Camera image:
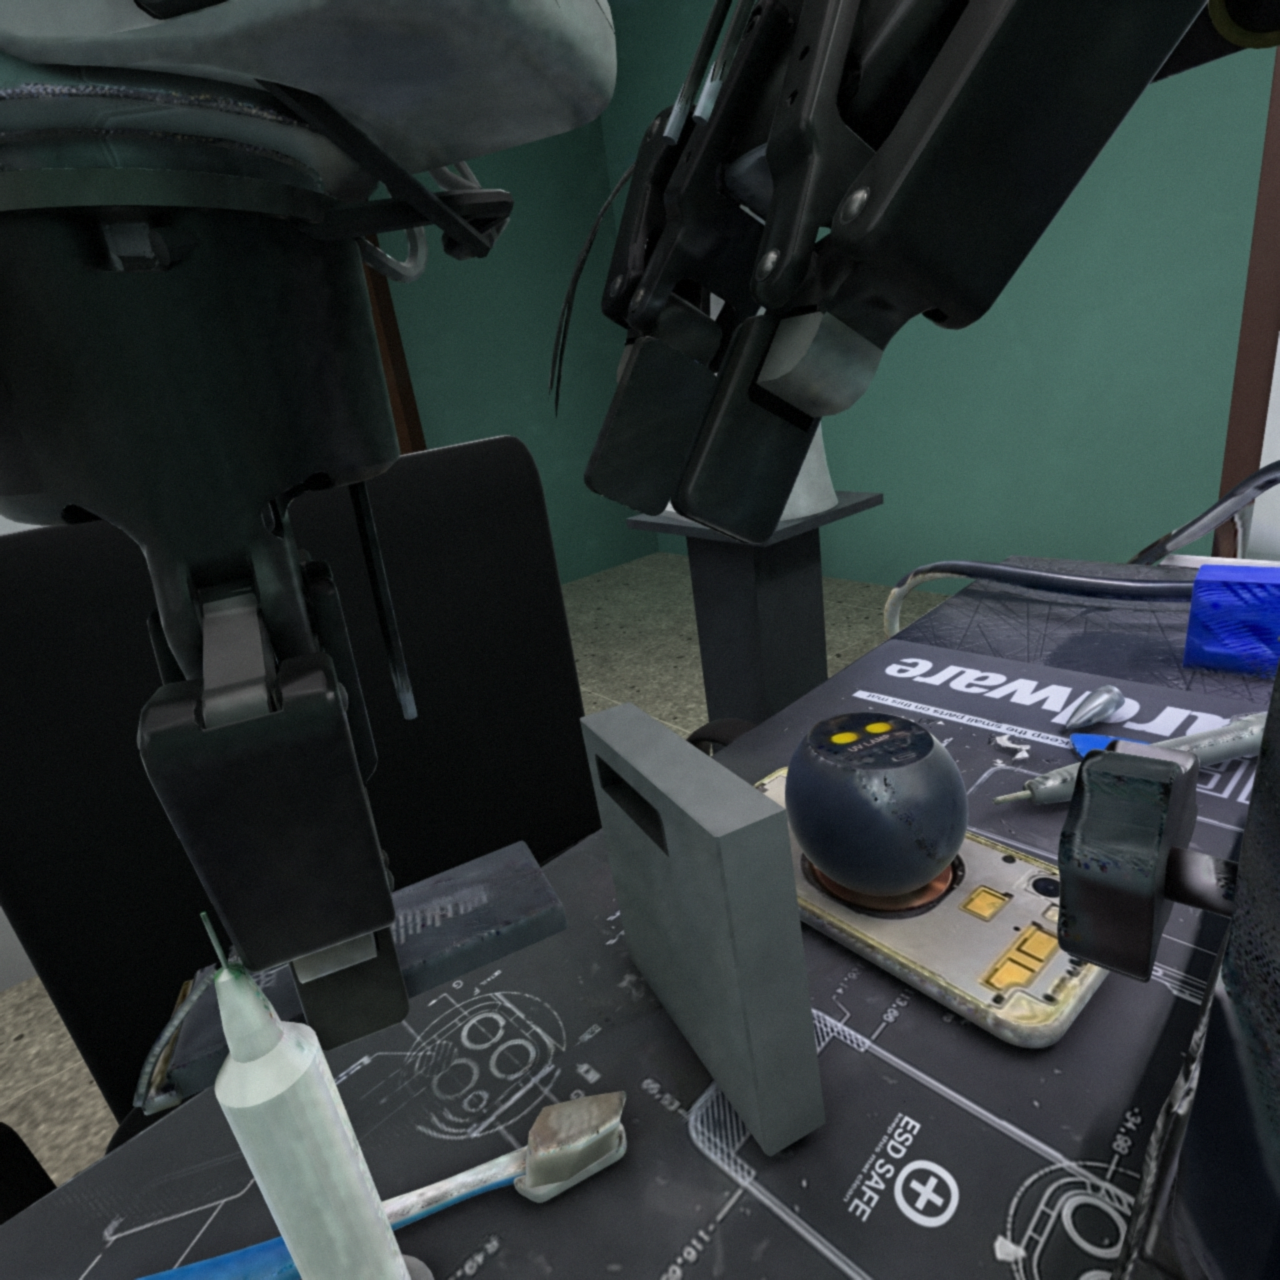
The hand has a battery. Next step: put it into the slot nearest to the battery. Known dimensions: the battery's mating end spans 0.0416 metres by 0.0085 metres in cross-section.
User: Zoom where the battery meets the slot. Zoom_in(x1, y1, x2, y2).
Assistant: zoom_in(0, 500, 710, 1210)
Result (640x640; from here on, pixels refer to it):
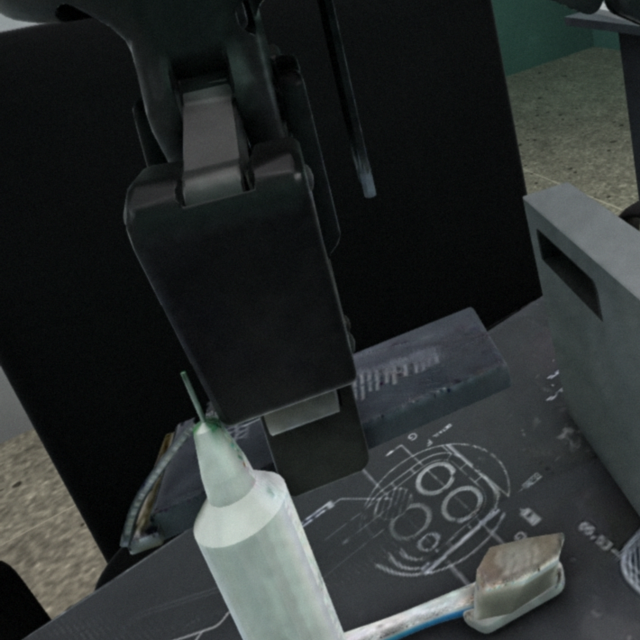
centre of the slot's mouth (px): (565, 269)
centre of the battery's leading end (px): (492, 341)
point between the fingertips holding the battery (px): (320, 425)
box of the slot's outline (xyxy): [537, 228, 600, 318]
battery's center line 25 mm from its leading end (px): (415, 372)
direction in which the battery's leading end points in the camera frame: [0.90, -0.28, 0.35]
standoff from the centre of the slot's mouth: 27 mm
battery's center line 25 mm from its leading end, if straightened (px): (415, 372)
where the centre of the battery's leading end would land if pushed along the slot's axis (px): (568, 310)
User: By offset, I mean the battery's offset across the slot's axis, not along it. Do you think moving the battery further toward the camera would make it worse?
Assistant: No
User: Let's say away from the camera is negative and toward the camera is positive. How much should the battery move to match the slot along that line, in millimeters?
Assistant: +15 mm
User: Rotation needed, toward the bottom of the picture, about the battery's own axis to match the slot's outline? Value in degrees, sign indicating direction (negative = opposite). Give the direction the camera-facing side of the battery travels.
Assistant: 1.9
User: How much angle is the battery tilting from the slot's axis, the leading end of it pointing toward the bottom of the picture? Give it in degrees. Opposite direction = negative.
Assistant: -0.5
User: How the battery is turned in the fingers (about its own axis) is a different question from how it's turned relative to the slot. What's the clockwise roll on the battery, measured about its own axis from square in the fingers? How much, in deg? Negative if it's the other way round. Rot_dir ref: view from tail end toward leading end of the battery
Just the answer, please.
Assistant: -5.4
